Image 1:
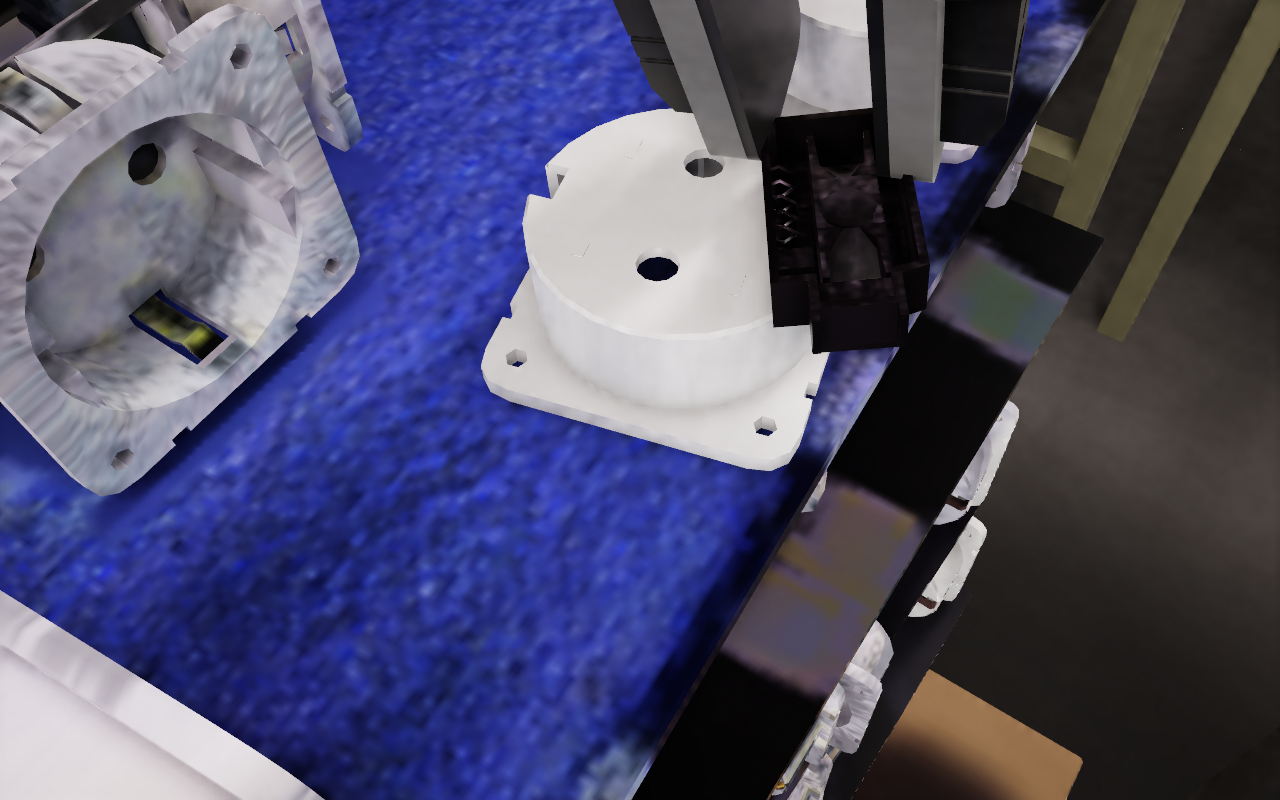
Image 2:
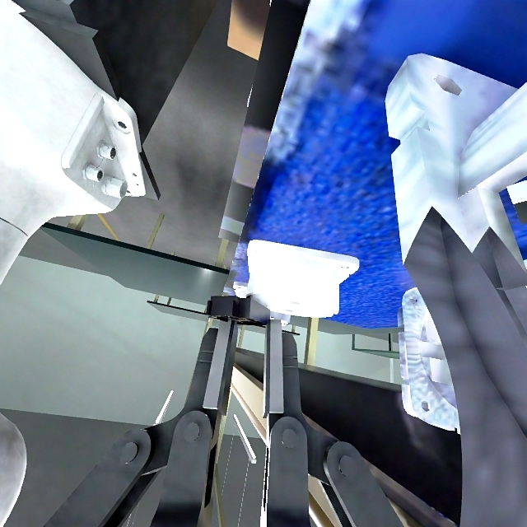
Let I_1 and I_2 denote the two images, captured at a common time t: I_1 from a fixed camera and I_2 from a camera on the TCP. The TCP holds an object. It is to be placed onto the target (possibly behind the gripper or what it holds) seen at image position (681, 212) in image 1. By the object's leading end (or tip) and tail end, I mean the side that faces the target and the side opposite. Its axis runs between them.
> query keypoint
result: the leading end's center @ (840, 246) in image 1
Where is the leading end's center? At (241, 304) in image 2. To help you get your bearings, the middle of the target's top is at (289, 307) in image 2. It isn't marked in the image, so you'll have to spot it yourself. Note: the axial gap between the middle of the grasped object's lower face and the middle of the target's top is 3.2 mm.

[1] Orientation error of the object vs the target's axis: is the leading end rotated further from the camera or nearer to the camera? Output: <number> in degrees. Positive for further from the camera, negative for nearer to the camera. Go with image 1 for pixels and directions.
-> -2.5

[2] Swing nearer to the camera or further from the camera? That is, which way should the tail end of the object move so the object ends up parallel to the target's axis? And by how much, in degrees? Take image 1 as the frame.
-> 2.5 degrees nearer

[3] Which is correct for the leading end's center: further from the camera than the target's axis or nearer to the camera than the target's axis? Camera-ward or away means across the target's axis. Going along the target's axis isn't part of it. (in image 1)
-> Nearer

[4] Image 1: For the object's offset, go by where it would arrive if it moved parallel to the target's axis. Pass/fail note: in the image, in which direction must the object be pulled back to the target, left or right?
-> Left

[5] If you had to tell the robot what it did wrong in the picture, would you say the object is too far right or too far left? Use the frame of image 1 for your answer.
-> I'd say it's too far right.
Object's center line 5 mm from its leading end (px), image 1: (840, 216)
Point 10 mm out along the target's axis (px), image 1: (682, 154)
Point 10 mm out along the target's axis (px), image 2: (286, 329)
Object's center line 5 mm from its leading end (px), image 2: (240, 315)
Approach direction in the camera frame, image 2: [0.18, -0.91, 0.36]
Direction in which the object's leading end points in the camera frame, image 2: [0.05, -0.94, 0.35]
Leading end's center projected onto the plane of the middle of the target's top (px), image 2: (243, 297)
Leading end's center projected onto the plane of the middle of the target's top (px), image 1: (837, 264)

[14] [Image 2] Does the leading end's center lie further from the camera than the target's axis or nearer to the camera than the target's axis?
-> Nearer

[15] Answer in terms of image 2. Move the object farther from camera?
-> Yes
